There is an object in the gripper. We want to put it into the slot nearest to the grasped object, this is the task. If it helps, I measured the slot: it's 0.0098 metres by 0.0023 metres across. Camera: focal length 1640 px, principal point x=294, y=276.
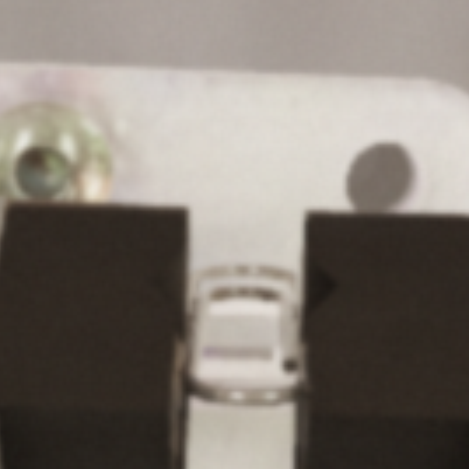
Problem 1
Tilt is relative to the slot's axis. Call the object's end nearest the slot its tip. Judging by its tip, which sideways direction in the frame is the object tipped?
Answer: Right

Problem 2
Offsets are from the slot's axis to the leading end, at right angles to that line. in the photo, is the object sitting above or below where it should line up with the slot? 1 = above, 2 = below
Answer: 1

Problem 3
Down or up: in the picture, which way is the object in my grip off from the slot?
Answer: up

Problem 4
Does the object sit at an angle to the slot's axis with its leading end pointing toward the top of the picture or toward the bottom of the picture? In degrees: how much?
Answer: Up, 0.5°
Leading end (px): x=246, y=269
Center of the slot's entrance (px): x=214, y=362
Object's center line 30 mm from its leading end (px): x=240, y=376
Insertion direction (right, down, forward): [-0.10, -0.17, 0.98]
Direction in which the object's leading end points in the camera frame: [-0.02, -0.18, 0.98]
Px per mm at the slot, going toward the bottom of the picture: 13.8

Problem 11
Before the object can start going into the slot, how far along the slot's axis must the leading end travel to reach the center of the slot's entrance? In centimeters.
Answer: Hard to tell from nearly end-on: probably 0.10 to 1.40 cm. A side view would settle it.
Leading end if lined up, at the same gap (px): x=216, y=373
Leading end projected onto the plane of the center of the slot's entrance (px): x=243, y=262
